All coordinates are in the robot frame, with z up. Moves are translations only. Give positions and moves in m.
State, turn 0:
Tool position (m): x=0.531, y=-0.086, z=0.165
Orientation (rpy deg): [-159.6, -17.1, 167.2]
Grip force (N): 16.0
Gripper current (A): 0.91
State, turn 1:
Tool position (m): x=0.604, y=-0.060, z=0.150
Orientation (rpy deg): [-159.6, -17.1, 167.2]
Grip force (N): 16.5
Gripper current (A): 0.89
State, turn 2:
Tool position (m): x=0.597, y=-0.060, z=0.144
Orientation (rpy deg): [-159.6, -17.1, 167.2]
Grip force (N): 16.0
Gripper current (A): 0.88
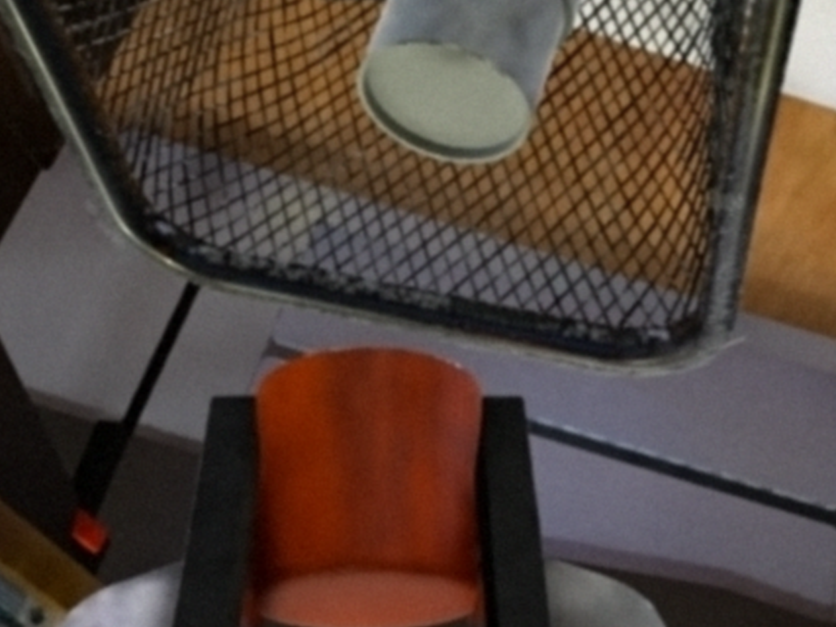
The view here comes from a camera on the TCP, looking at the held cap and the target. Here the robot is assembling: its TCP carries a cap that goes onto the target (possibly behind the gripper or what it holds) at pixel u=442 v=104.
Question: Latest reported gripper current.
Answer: 0.88 A
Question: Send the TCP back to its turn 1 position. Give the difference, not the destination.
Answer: x=0.007, y=0.000, z=0.006
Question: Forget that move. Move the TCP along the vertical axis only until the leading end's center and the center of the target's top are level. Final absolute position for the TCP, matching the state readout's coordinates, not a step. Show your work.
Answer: Now at x=0.597, y=-0.060, z=0.144
Move by x=0.000, y=0.000, z=-0.039
x: 0.597 + 0.000 = 0.597
y: -0.060 + 0.000 = -0.060
z: 0.144 - 0.039 = 0.105
Answer: x=0.597, y=-0.060, z=0.105
